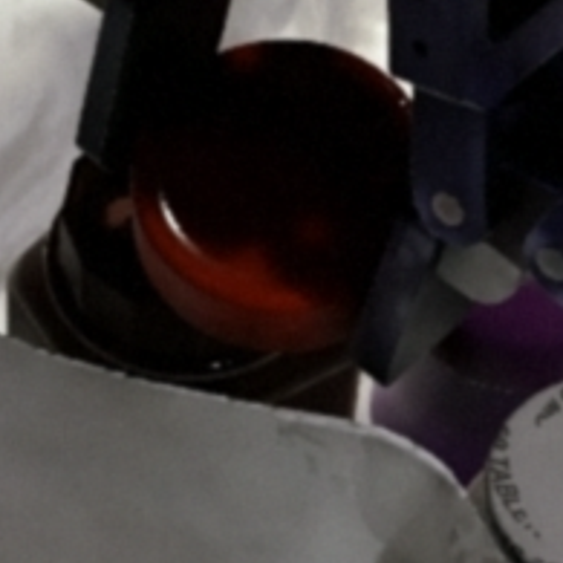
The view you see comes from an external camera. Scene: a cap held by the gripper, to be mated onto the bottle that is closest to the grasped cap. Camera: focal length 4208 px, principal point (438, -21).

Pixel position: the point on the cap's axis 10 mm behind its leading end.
(284, 182)

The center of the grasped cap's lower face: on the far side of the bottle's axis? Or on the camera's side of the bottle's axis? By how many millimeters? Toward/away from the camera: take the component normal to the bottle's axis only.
camera's side, 5 mm

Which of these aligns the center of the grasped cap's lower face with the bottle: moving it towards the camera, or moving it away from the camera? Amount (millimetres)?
away, 5 mm

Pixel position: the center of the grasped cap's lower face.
(285, 214)

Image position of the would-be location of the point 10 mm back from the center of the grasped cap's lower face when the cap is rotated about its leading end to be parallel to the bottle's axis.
(289, 172)

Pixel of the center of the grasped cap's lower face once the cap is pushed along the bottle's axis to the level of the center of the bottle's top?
(282, 242)

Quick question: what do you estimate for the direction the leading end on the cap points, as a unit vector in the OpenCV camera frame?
[-0.01, 0.50, 0.87]

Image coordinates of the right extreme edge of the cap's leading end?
(437, 220)

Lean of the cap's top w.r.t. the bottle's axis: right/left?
left

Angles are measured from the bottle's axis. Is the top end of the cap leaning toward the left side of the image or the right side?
Left side

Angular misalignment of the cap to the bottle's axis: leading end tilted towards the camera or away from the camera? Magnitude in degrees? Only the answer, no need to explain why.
away, 10°

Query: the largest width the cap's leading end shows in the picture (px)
304 px

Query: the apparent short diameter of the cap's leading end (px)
270 px

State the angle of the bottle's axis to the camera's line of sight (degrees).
36°
